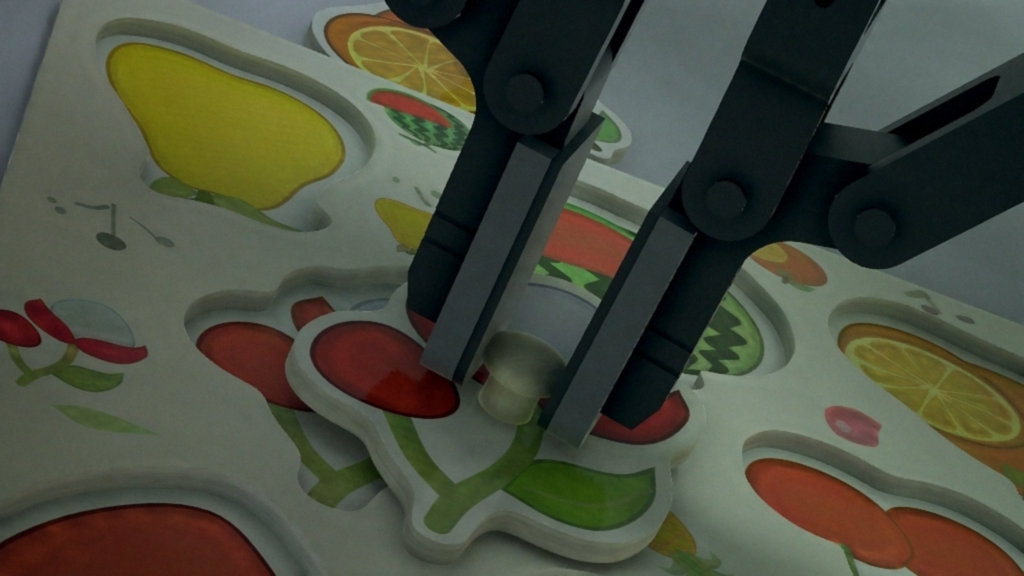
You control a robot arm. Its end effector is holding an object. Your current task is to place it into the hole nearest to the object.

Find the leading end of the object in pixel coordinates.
(510, 421)
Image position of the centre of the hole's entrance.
(411, 387)
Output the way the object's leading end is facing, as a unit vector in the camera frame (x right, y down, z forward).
[-0.38, 0.79, 0.49]
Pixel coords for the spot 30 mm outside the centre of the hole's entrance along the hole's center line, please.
(493, 214)
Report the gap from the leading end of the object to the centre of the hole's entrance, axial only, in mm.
3.6
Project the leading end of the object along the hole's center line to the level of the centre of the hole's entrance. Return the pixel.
(500, 441)
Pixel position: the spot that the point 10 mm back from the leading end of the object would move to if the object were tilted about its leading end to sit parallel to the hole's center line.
(539, 365)
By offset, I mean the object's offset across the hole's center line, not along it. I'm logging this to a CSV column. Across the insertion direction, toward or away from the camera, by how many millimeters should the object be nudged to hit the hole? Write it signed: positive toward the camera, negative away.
-2.9
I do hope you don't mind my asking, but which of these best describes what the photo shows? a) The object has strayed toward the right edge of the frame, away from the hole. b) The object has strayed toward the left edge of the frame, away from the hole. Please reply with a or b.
a
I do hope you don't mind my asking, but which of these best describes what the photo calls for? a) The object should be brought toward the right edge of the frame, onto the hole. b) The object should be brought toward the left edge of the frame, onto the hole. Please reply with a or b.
b
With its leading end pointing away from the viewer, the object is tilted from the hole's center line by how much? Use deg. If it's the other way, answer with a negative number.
+4
